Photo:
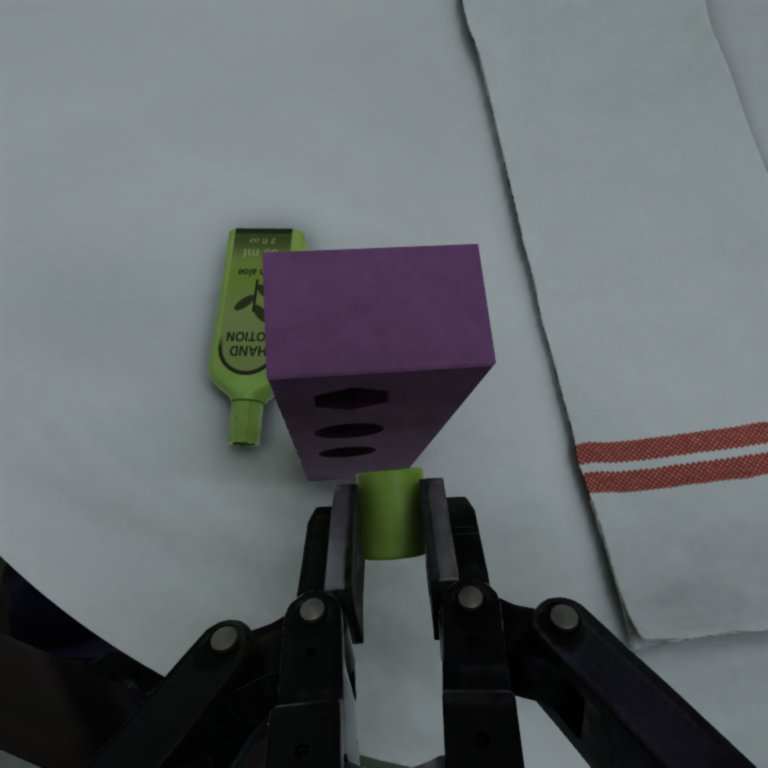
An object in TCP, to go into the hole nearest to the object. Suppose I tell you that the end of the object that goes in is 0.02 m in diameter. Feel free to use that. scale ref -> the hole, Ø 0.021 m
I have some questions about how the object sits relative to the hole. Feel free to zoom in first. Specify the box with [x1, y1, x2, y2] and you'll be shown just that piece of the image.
[260, 370, 500, 610]
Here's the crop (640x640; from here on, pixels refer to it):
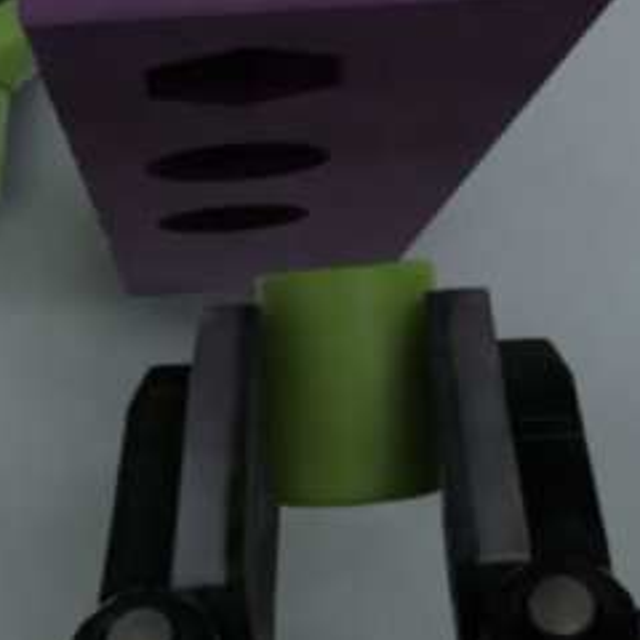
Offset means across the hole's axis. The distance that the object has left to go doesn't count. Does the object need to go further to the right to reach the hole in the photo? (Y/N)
N
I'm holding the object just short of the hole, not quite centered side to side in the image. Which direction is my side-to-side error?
Rightward.
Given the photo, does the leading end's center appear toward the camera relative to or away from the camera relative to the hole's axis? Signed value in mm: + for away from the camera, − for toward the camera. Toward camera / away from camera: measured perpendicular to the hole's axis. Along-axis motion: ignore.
-2.0
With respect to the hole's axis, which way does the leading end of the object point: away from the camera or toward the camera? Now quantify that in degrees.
6.0 degrees toward
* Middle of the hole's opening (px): (238, 163)
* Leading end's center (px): (344, 267)
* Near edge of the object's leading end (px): (347, 264)
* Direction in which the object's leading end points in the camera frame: [-0.10, -0.98, 0.18]
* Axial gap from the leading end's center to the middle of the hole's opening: 13.0 mm
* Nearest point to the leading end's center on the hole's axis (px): (246, 278)
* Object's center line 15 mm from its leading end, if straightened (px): (357, 408)
